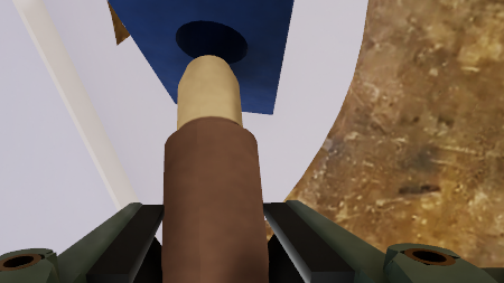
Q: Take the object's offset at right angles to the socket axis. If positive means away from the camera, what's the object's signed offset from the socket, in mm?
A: +3.6 mm

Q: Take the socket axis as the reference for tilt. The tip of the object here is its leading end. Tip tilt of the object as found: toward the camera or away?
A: As found, the tip is tilted 20° away from the camera.

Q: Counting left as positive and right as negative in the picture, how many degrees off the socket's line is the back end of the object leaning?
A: -10°

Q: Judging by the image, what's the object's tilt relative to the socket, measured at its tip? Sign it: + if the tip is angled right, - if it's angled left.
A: -10°

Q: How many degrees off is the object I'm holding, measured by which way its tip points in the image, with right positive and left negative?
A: -10°
